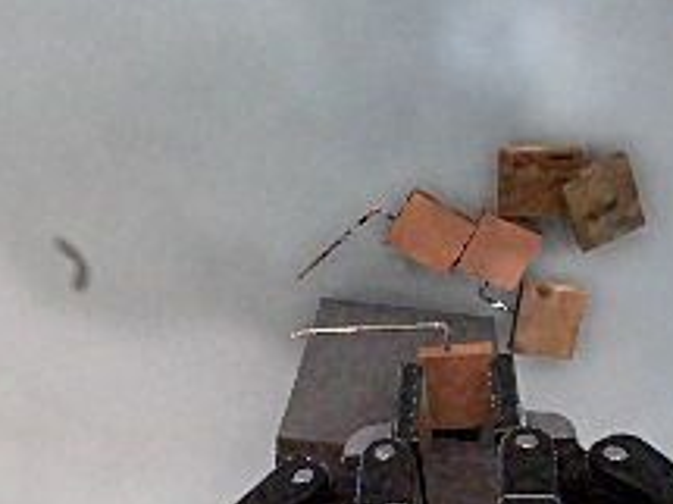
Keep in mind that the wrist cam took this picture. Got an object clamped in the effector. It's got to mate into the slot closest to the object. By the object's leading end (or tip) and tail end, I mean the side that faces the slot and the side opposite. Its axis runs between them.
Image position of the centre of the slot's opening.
(441, 428)

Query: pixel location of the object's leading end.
(463, 421)

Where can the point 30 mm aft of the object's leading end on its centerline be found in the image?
(453, 333)

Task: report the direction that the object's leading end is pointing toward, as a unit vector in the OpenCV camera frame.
[0.12, 0.92, 0.38]

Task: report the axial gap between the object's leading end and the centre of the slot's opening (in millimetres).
4.8 mm

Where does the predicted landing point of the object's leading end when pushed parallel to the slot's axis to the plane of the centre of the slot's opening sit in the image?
(461, 434)

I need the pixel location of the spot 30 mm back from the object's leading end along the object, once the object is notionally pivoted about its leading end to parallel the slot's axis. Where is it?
(479, 336)
